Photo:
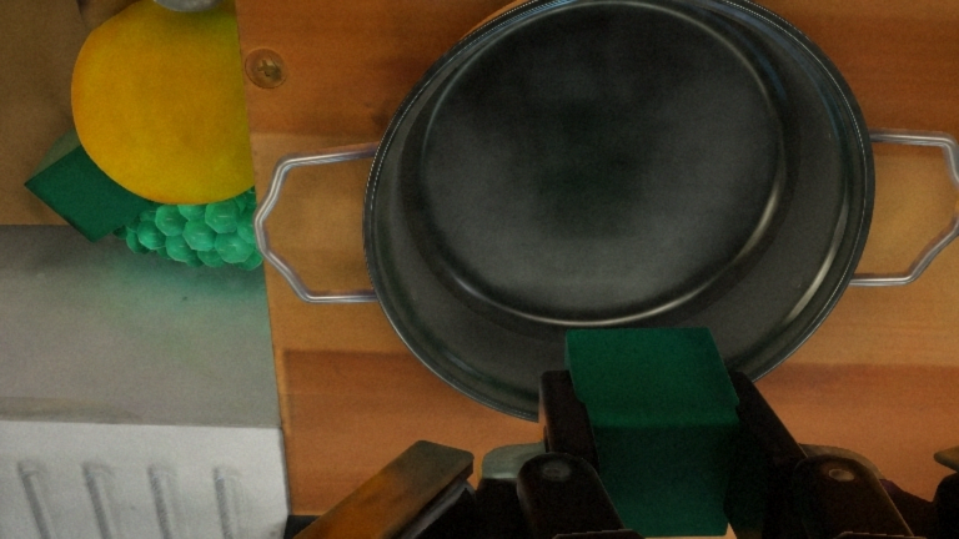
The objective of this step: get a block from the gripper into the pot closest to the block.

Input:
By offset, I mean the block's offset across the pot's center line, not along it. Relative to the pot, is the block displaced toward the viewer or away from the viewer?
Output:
Away from the viewer

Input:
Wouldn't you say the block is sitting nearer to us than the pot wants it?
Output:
No

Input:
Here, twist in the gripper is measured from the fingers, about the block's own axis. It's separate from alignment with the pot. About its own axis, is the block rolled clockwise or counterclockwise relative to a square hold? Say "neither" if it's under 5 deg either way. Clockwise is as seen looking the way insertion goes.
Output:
neither

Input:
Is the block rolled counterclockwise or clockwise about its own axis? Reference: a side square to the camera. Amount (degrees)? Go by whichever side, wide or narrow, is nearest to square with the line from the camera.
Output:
15 deg clockwise
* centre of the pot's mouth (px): (616, 240)
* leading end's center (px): (631, 382)
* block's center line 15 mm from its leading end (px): (644, 432)
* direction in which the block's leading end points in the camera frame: [-0.01, -0.53, 0.85]
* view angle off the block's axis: 41 deg
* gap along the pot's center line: 6 mm
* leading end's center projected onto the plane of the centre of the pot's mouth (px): (627, 364)
